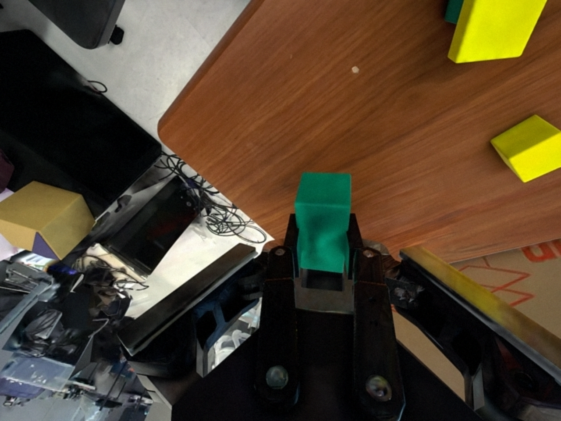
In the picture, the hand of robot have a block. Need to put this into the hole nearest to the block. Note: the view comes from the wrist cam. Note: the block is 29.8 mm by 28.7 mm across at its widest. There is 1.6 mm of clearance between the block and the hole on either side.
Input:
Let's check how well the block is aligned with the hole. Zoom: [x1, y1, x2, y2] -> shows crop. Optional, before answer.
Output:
[250, 150, 410, 310]
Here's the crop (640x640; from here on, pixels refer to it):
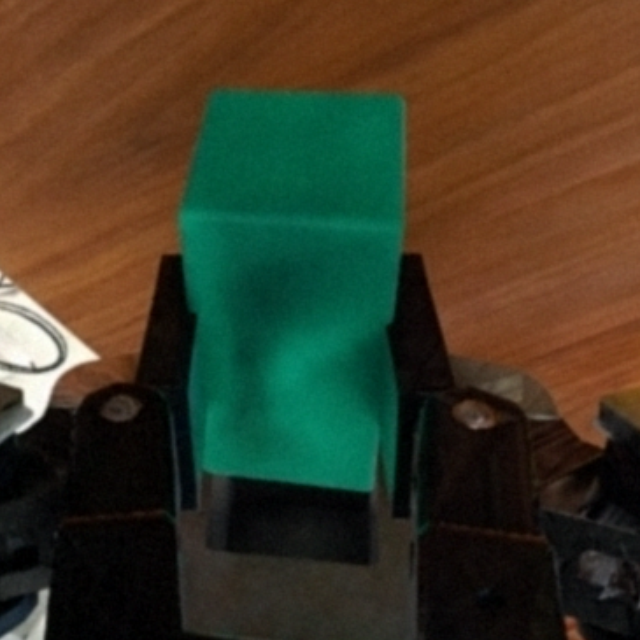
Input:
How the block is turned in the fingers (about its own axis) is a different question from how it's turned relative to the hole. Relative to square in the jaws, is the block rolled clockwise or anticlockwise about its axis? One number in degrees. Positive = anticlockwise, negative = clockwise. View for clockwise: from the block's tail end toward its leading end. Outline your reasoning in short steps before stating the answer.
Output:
Across its leading end, its midline runs from (214, 406) to (375, 422)
Square in the fingers, that would run from (213, 412) to (375, 416)
So it's rolled about 6° clockwise
Answer: -6
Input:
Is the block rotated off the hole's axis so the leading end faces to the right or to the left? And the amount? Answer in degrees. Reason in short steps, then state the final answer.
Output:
Leading end at (293, 414)
50 mm back along its center line: (296, 204)
If it were straight, that would be at (289, 205)
The difference has a component of 6.2 px to the right
At about 7.0 px/mm, that's 6.2 / 7.0 = 0.9 mm
Its tail end leans asin(0.9 / 50) = 1° that way, so its leading end points to the left
Answer: left, 1°
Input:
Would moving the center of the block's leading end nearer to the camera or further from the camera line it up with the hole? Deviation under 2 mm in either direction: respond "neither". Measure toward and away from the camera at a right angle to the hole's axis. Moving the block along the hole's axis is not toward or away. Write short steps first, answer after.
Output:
Leading end at (293, 414), hole at (294, 480)
Gap along the axis ≈ 21.9 mm
Pushed straight in, it lands at (294, 481)
Its miss has a component of 0.7 px nearer to the camera
Scale that way ≈ 4.41 px/mm
Offset = 0.7 / 4.41 = 0.2 mm
Answer: neither
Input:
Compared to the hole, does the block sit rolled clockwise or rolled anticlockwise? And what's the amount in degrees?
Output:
clockwise, 2°
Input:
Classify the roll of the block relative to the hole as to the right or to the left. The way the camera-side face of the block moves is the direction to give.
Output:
left
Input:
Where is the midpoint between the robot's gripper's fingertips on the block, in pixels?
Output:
(287, 303)
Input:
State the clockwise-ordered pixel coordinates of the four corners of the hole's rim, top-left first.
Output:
(221, 408), (376, 417), (379, 566), (204, 549)
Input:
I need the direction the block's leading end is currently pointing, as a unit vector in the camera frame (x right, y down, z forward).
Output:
[0.11, 0.73, 0.67]
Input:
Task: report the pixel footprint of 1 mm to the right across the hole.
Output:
5.2
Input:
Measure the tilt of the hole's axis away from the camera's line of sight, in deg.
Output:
33°
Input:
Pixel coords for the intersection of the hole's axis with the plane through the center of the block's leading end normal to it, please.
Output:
(292, 413)
